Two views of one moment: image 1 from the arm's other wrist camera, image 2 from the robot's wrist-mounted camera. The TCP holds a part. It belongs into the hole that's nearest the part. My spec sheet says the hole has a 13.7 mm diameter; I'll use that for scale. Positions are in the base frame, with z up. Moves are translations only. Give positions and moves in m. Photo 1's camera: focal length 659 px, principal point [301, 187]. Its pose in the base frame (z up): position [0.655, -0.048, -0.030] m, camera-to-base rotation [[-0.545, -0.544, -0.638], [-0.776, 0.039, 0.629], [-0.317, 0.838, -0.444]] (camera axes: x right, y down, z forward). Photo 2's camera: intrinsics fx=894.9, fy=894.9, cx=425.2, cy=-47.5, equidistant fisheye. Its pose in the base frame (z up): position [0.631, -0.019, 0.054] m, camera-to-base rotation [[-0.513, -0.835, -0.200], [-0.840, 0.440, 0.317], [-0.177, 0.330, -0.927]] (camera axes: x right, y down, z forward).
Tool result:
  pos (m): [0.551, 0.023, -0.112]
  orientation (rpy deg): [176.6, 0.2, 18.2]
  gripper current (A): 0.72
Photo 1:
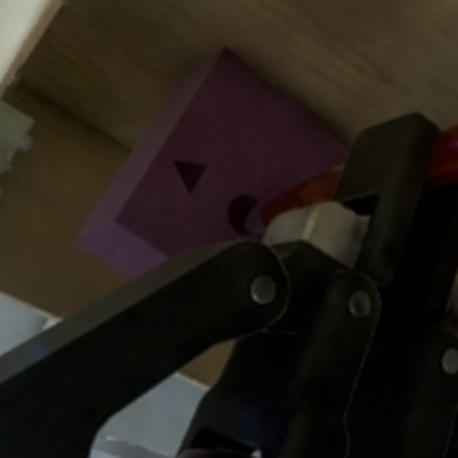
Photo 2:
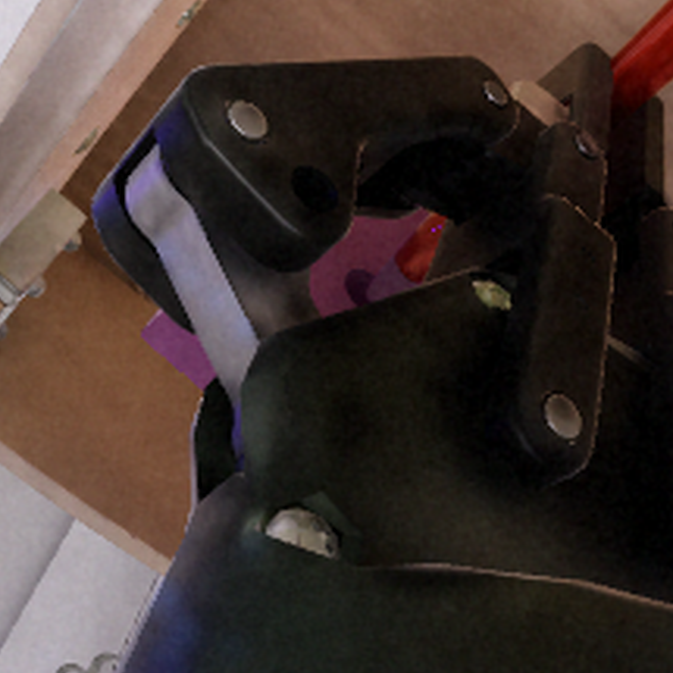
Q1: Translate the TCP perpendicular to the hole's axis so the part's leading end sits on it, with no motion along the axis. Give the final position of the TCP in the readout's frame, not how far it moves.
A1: [0.551, 0.023, -0.116]
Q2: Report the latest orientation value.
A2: [176.6, 0.2, 18.2]
